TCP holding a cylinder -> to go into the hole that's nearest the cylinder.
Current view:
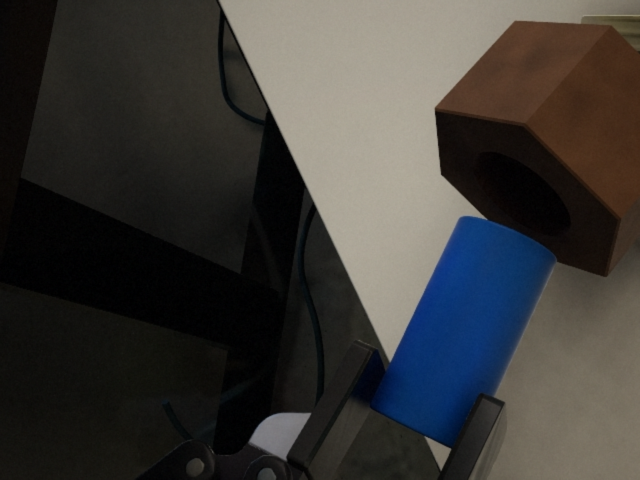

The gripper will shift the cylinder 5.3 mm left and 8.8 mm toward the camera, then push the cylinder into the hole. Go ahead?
No. Swing the cylinder's tail end 15.1° left and 10.1° toward the camera, pivoting on its leading end. Then make that move, and slide it straight in.
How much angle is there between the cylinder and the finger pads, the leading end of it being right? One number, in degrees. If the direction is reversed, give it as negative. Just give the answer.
1.9
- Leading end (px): (507, 239)
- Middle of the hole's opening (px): (520, 194)
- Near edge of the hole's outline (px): (537, 173)
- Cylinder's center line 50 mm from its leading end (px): (433, 400)
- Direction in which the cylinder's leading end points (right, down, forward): [0.44, -0.89, 0.12]
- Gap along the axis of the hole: 8.9 mm
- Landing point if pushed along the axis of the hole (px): (526, 216)
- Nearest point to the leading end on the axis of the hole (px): (500, 217)
